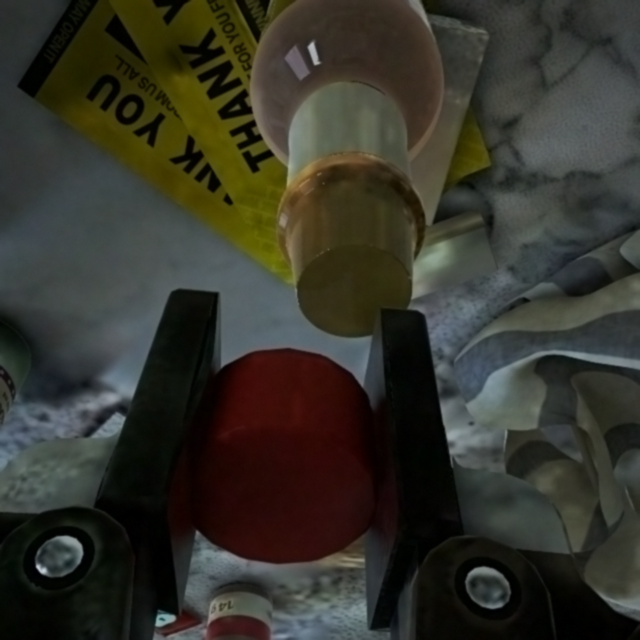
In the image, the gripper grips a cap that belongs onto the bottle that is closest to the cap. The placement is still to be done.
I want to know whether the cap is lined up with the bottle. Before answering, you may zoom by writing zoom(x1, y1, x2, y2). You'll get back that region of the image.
zoom(160, 230, 540, 610)
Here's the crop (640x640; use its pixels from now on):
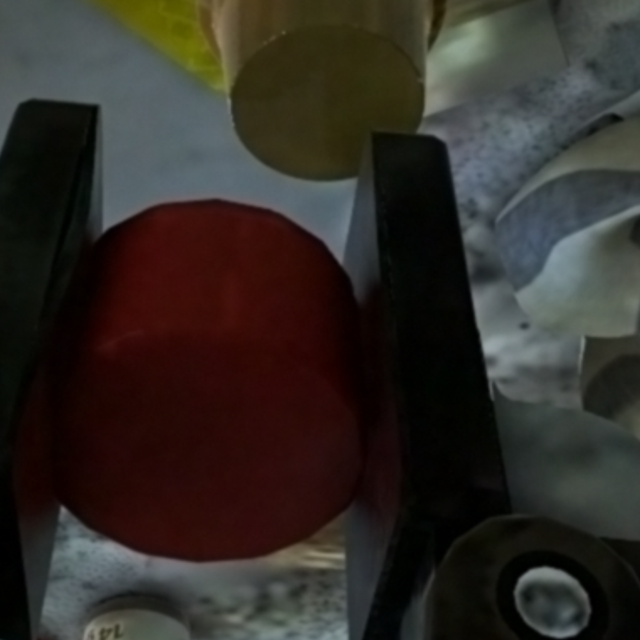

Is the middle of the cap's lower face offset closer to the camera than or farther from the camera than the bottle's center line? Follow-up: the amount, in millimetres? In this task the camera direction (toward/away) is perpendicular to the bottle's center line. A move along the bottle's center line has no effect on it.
farther, 5 mm

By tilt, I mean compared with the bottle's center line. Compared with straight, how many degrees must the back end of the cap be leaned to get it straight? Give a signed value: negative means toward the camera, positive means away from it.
+5°

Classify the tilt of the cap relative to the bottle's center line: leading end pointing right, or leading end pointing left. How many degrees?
0°

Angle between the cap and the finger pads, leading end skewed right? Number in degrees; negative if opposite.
-1

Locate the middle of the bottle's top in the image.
(326, 107)

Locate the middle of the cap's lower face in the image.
(211, 317)

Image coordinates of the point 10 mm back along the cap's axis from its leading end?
(205, 408)

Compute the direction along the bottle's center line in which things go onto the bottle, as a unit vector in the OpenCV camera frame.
[0.01, -0.62, 0.79]

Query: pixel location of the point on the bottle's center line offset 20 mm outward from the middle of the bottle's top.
(333, 256)

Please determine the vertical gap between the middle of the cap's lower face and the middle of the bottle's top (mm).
22 mm

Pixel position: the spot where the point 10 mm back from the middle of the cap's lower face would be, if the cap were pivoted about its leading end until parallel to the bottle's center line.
(205, 416)

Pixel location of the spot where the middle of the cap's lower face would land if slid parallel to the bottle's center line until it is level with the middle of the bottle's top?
(223, 147)

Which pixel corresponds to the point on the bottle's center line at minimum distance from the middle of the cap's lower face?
(334, 275)

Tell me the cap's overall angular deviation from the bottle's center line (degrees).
5°
